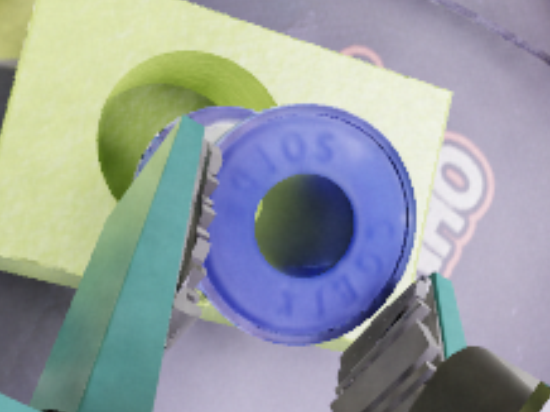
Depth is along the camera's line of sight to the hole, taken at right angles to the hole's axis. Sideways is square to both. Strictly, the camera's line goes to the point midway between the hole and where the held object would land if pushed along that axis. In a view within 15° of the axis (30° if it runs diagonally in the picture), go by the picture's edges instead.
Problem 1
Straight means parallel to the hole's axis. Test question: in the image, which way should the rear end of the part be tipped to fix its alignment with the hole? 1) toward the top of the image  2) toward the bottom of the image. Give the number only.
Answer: 1

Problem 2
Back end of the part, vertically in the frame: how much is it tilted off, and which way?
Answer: 10°, down

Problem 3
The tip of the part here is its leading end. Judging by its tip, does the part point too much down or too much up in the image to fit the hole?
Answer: up

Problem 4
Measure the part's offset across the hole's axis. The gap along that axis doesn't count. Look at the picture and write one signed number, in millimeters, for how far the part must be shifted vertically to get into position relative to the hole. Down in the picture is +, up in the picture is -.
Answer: -12.9 mm

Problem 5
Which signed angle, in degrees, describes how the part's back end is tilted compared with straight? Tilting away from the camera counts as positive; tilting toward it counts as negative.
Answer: -7°

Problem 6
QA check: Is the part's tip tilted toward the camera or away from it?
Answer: The tip is tilted 7° away from the camera.

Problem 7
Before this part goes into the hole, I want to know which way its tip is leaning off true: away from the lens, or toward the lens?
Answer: Away from the lens
